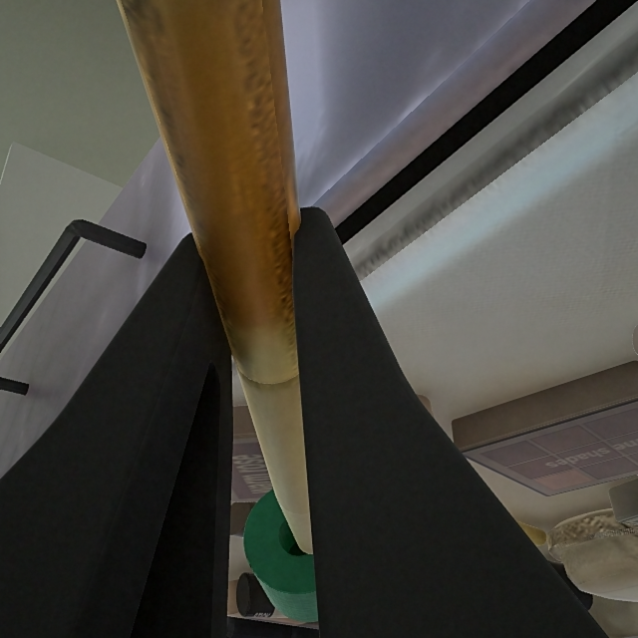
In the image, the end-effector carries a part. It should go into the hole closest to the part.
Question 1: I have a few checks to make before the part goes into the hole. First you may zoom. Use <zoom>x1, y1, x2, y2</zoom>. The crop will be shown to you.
<zoom>240, 440, 430, 630</zoom>
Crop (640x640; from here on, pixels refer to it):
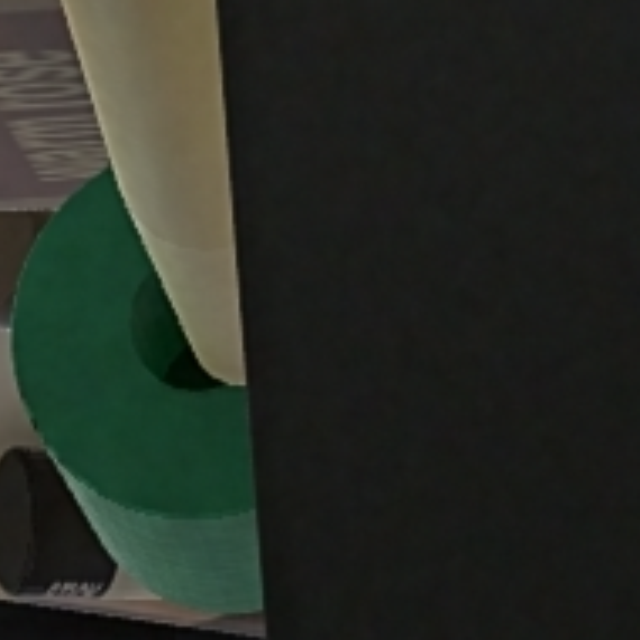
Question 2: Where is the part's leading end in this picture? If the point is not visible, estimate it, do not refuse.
(244,337)
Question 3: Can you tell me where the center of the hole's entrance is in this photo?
(196,320)
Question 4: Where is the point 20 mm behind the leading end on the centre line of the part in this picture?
(217,234)
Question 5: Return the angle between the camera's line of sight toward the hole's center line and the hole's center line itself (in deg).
15.5 degrees
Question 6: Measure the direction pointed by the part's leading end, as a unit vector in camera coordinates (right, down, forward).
[0.07, 0.59, 0.81]
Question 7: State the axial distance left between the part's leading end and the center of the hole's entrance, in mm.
18.2 mm
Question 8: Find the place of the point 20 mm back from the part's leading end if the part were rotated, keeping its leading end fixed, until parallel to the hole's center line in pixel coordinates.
(225,252)
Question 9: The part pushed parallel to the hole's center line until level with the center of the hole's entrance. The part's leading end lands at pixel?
(257,400)
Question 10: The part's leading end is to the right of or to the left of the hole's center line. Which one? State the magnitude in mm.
right, 4.8 mm
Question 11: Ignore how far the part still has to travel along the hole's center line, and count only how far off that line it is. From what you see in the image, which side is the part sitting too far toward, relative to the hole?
The right
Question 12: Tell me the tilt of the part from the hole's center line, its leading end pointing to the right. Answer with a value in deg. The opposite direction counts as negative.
1.4
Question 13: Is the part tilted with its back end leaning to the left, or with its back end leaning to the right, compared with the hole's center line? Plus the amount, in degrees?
left, 1.4 degrees
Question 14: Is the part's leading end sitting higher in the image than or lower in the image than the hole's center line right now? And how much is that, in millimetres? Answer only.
lower, 6.1 mm
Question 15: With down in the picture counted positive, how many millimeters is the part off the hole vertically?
6.1 mm
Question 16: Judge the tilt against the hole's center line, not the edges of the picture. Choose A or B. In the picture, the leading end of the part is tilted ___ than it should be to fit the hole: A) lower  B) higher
A
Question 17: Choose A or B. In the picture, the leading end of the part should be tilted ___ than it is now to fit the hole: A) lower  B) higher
B
